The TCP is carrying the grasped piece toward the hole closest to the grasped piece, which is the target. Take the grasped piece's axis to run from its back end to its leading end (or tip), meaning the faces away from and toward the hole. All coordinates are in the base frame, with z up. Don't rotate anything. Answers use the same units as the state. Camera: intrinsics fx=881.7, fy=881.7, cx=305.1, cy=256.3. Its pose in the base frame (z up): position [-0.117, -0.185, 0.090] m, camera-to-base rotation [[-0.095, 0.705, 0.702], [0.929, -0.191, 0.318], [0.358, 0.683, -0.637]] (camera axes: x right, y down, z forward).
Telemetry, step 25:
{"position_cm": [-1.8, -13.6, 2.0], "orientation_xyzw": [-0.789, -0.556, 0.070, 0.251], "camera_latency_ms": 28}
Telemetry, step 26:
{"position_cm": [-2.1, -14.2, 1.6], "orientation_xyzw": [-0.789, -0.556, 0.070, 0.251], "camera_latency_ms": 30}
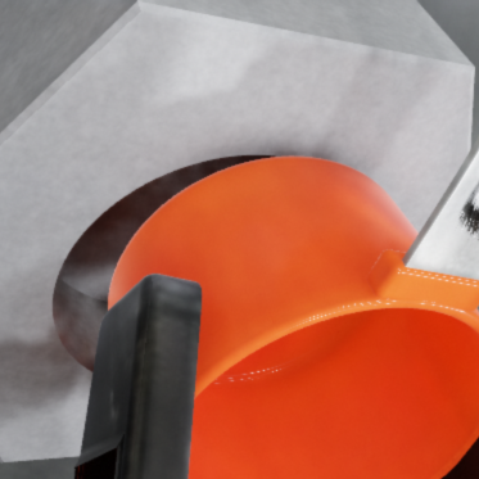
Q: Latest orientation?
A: [-0.789, -0.556, 0.070, 0.251]
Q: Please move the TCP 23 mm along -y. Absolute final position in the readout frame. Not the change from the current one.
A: [-2.1, -16.5, 1.6]
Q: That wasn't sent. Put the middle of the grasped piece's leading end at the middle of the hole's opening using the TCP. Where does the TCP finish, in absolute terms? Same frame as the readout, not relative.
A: [-1.9, -14.8, 1.4]
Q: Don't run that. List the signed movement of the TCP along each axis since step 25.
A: [-0.3, -0.6, -0.4]
